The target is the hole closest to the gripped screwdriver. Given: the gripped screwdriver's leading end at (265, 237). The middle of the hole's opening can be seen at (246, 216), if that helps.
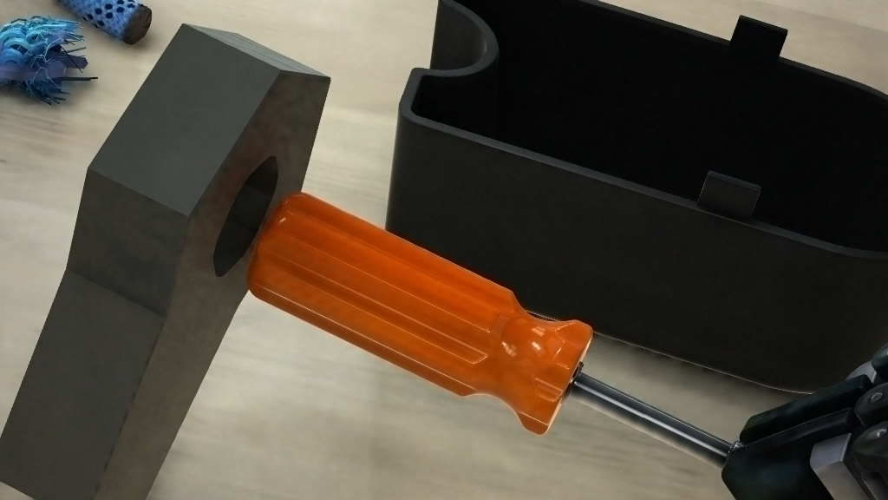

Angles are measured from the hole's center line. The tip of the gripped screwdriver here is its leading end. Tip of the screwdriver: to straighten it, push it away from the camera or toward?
Away

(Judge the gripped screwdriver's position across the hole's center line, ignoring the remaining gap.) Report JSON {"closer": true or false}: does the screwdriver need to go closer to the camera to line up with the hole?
{"closer": true}

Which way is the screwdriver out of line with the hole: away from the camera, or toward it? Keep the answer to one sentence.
It is out of line away from the camera.
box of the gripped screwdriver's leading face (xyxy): [242, 191, 287, 283]
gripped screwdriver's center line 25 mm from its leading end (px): (353, 279)
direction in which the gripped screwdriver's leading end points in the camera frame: [-0.90, -0.43, 0.09]
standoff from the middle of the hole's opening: 4.1 mm
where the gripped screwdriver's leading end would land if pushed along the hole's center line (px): (250, 230)
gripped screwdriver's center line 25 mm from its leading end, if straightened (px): (351, 279)
